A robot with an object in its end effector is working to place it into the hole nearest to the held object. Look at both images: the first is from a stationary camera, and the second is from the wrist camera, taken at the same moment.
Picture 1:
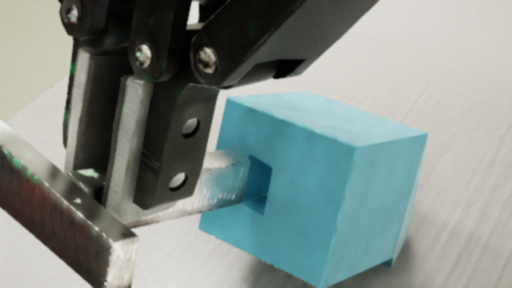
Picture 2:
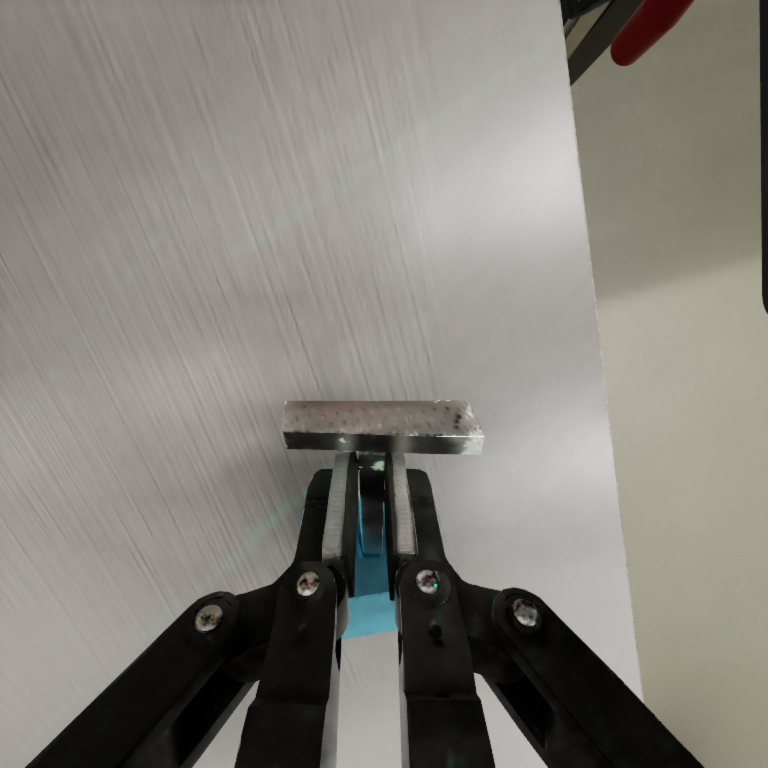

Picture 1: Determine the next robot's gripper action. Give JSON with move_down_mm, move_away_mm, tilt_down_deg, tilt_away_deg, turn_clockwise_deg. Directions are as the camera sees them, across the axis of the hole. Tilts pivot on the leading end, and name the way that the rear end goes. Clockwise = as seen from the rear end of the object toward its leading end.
{"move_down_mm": 3.8, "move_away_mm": -0.5, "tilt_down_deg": 1, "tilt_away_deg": -6, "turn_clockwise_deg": 0}
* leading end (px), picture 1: (237, 175)
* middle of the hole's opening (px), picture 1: (256, 184)
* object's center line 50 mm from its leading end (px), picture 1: (100, 199)
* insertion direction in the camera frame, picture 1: [0.57, -0.09, 0.82]
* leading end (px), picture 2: (371, 538)
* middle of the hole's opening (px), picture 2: (366, 540)
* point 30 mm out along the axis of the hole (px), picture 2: (357, 502)
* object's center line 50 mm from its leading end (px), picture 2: (369, 456)
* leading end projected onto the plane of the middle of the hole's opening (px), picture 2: (372, 546)
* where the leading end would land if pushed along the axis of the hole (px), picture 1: (252, 172)
